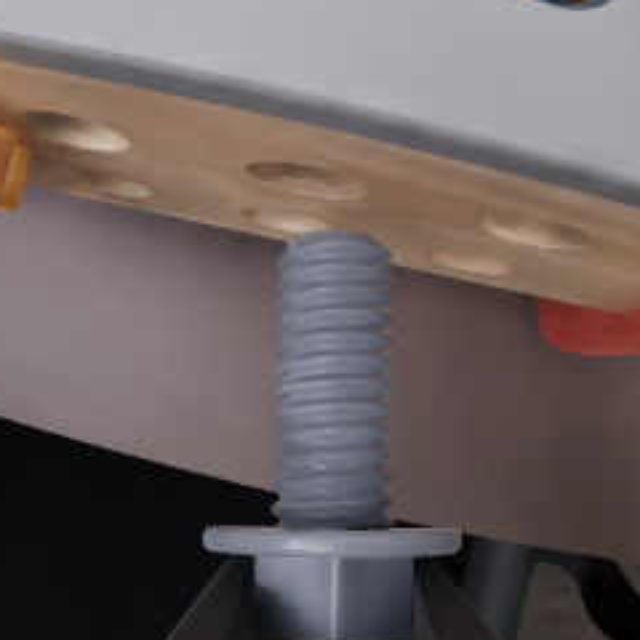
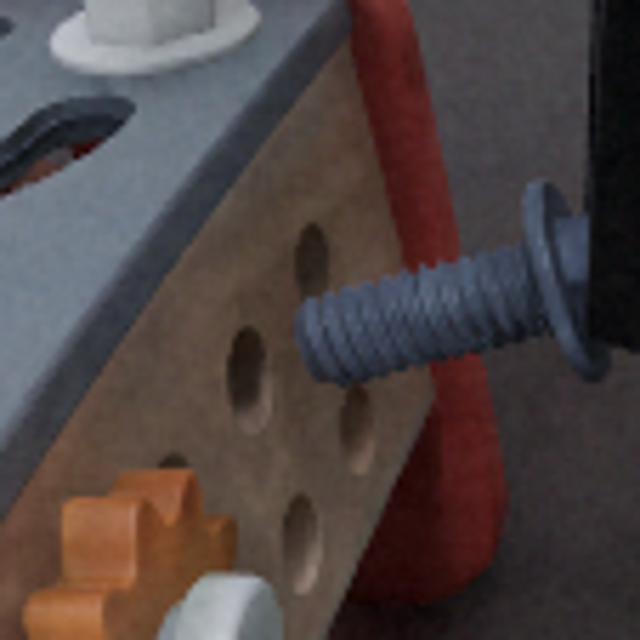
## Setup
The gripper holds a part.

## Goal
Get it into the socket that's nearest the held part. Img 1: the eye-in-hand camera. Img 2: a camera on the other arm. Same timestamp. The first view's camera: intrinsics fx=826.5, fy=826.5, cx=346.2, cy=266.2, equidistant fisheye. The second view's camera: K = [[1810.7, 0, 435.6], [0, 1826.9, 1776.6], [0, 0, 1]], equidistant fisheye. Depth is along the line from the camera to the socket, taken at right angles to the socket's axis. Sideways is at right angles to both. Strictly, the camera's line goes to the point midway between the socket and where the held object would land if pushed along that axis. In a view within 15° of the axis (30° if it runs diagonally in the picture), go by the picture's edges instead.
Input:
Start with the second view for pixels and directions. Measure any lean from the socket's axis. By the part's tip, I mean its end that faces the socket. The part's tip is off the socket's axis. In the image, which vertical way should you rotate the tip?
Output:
Up

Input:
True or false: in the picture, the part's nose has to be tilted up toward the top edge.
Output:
True

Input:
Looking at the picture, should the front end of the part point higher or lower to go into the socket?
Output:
higher

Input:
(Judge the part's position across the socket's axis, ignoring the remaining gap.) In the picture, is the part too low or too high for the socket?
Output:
It's too high in the picture.
